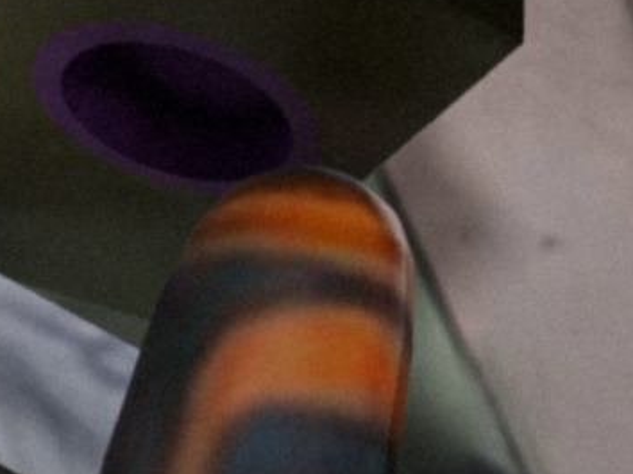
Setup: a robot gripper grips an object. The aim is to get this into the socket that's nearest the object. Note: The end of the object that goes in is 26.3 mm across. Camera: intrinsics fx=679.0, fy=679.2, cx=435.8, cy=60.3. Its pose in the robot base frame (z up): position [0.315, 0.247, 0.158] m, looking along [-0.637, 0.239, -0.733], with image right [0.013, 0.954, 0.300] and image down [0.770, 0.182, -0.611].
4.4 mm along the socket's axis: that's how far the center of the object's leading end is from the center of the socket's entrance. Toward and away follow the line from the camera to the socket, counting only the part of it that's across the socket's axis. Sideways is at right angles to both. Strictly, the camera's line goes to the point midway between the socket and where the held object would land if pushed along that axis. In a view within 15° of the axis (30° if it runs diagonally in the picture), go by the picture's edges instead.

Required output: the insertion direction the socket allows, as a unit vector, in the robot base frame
[-0.99, 0.12, 0.00]
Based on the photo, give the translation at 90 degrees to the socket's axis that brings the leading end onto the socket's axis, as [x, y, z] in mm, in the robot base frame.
[-2.3, -18.9, -0.5]
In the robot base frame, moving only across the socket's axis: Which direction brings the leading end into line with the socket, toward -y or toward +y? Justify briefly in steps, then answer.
Move to the right ≈ -19.0 mm, along [0.12, 0.99, -0.07]
Move further from the camera ≈ 1.8 mm, along [-0.01, -0.07, -1.00]
y: -19.0 × 0.99 + 1.8 × -0.07 = -18.9 mm
So: -y
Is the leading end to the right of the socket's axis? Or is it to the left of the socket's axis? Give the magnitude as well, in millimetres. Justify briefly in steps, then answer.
Leading end at [320, 185], socket at [179, 120]
Gap along the axis ≈ 4.4 mm
Pushed straight in, it lands at [328, 156]
Its miss has a component of 152.4 px to the right
Scale that way ≈ 8.02 px/mm
Offset = 152.4 / 8.02 = 19.0 mm
So: right, 19.0 mm
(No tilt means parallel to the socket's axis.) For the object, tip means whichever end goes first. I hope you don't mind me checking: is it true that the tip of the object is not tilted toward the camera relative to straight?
No
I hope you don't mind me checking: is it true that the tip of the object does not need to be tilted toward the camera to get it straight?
Yes
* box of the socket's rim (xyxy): [59, 41, 293, 181]
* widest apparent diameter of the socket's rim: 241 px
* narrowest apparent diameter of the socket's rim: 123 px
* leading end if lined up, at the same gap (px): [166, 149]
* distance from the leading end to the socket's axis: 19.1 mm
